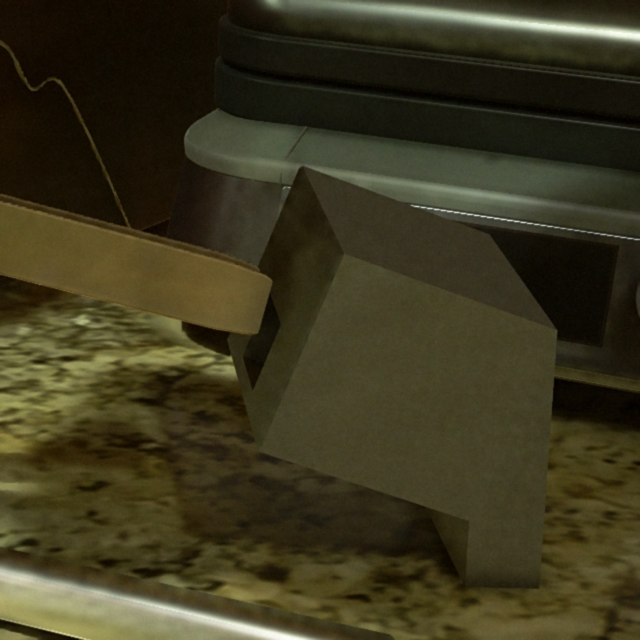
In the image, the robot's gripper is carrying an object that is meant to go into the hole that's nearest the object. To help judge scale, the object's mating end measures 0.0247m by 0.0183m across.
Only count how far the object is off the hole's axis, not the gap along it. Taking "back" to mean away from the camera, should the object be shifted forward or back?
back
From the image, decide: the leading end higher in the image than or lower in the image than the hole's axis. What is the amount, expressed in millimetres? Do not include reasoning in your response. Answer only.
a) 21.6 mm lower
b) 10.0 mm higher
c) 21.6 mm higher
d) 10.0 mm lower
b
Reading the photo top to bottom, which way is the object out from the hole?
Toward the top
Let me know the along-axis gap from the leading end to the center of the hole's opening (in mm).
5.4
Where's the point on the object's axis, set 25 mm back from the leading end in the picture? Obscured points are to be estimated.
(169, 277)
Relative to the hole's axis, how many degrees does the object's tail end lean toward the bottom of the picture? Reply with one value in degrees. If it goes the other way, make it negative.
+4
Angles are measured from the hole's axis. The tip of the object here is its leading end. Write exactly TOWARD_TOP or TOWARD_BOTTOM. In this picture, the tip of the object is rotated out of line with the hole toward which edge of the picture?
TOWARD_TOP
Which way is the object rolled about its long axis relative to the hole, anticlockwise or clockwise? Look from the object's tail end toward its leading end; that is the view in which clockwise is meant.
anticlockwise
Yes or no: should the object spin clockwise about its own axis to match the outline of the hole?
yes
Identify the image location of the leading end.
(258, 300)
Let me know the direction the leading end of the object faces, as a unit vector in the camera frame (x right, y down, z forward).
[0.95, 0.25, 0.21]
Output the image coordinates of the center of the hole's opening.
(261, 340)
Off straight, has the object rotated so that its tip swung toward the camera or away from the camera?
Toward the camera
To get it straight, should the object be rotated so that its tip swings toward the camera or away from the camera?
Away from the camera
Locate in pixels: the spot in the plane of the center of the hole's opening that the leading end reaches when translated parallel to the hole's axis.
(277, 307)
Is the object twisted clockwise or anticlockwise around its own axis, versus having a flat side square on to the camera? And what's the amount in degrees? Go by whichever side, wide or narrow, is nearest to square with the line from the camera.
6° clockwise
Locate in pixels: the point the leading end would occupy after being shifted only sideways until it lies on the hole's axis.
(242, 334)
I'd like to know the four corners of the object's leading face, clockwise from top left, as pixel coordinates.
(259, 266), (273, 278), (257, 336), (244, 322)
